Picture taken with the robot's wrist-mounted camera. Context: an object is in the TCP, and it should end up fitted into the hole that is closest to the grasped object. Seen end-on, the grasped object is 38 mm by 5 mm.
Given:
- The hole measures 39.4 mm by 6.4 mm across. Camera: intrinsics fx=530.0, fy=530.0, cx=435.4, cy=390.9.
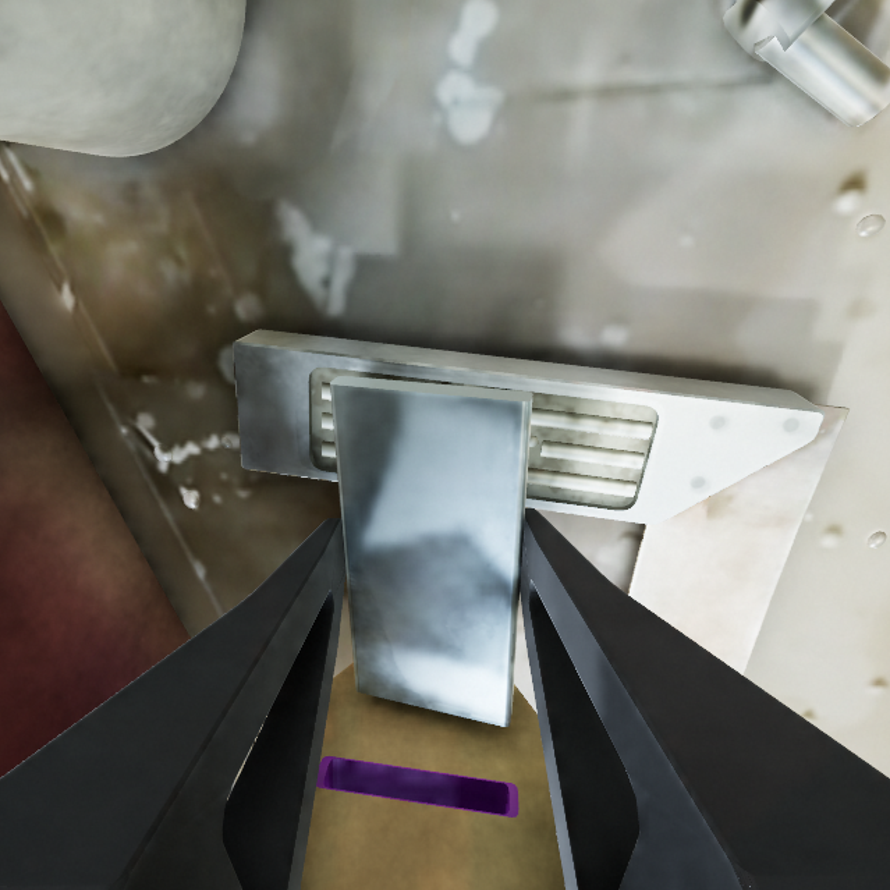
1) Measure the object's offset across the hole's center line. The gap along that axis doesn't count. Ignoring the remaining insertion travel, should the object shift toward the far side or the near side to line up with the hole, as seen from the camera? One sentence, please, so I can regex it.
It should shift toward the near side.
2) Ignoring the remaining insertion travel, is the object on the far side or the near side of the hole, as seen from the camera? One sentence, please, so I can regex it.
It is on the far side.
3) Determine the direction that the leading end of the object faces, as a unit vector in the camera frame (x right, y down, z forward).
[0.01, 0.93, 0.36]
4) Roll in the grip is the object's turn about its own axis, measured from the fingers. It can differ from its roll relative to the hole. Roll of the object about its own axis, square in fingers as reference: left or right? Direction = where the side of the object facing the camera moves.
left
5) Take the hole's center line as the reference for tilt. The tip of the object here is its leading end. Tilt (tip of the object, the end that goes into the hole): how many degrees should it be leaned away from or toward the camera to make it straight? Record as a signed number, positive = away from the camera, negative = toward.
-2.9°
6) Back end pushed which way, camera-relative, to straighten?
Away from the camera.
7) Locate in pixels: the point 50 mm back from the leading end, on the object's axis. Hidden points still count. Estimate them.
(429, 524)
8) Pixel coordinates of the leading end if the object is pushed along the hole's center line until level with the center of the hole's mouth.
(430, 715)
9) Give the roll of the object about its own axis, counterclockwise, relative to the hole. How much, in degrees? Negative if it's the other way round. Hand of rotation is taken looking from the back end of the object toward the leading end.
-8.3
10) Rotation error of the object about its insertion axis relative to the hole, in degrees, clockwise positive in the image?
+8.3
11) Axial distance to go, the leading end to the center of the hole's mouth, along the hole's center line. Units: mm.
5.0 mm
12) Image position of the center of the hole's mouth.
(416, 785)
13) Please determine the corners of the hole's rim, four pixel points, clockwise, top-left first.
(330, 757), (509, 784), (509, 815), (321, 786)
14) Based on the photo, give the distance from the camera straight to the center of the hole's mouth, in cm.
14.1 cm
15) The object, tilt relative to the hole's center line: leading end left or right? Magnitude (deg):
right, 3.3 deg
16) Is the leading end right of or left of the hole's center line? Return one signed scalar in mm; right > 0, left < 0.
2.3
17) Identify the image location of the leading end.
(431, 699)
